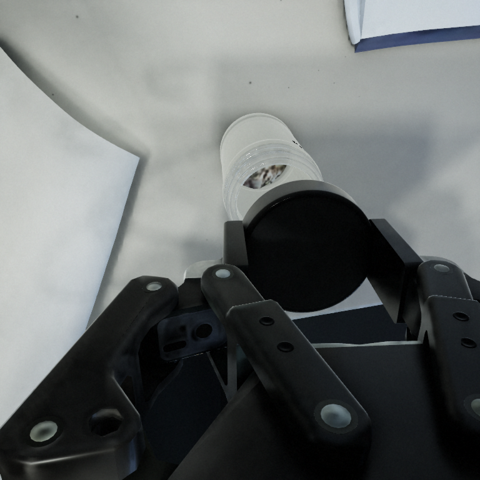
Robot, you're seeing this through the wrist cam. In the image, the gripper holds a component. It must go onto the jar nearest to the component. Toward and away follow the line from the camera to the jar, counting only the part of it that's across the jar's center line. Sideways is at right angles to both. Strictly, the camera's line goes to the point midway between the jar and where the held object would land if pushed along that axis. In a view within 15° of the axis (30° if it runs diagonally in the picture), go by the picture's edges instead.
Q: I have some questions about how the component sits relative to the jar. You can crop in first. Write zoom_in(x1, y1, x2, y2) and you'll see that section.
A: zoom_in(190, 100, 420, 330)
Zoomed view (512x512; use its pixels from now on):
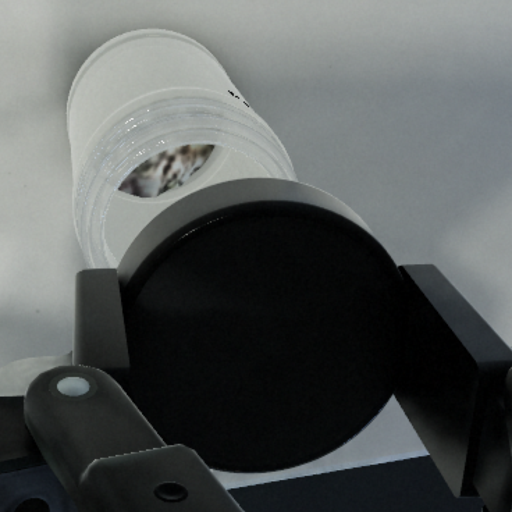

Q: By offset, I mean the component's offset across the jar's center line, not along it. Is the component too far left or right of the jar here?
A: right

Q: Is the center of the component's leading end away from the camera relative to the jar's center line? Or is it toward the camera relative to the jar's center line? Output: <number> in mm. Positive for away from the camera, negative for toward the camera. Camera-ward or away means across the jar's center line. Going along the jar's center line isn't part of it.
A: 6

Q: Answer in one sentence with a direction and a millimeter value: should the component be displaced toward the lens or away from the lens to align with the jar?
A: It should be displaced 6 mm toward the lens.
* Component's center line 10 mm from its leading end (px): (259, 340)
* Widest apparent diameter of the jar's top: 217 px
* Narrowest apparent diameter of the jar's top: 199 px
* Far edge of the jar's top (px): (232, 325)
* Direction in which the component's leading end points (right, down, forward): [-0.05, -0.42, 0.91]
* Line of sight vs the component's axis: 27°
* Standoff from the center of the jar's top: 29 mm
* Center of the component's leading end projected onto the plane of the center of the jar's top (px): (223, 253)
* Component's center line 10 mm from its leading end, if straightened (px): (260, 340)
